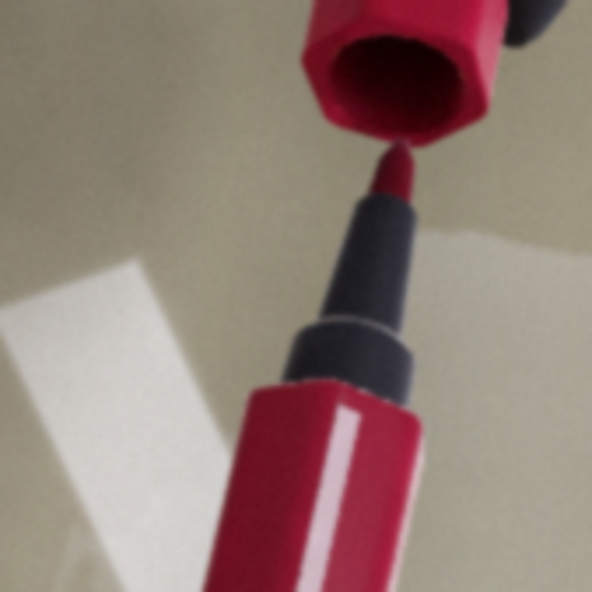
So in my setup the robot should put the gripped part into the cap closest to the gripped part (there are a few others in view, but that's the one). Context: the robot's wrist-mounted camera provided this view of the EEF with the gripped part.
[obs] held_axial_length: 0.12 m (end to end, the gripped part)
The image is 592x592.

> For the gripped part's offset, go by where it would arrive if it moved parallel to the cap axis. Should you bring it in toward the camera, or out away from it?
Out away from it
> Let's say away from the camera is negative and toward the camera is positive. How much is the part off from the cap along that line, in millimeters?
+1 mm
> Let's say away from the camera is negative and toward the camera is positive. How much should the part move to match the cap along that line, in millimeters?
-1 mm
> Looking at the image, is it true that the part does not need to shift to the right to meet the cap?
Yes
